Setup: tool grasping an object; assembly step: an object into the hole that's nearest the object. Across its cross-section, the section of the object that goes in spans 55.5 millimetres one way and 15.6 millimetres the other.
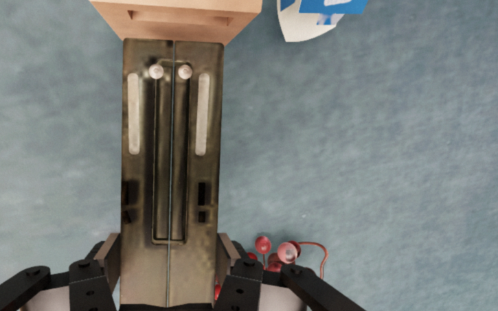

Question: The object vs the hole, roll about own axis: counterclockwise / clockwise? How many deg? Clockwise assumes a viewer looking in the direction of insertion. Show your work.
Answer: Across its leading end, its midline runs from [125, 44] to [221, 49]
Matched to the hole, that would run from [125, 43] to [221, 49]
So it's rolled about 1° counterclockwise
=> 1° counterclockwise

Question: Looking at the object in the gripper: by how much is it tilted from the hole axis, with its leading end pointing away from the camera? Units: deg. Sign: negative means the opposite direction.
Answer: 16
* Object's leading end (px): [174, 46]
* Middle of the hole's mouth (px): [180, 18]
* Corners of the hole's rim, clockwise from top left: [126, 10], [234, 17], [227, 26], [131, 19]
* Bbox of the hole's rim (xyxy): [126, 10, 234, 26]
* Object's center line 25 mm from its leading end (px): [173, 91]
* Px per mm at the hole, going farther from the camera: 0.6
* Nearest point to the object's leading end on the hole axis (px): [179, 46]
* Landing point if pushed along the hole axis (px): [174, 18]
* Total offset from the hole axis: 3.3 mm
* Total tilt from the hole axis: 16°
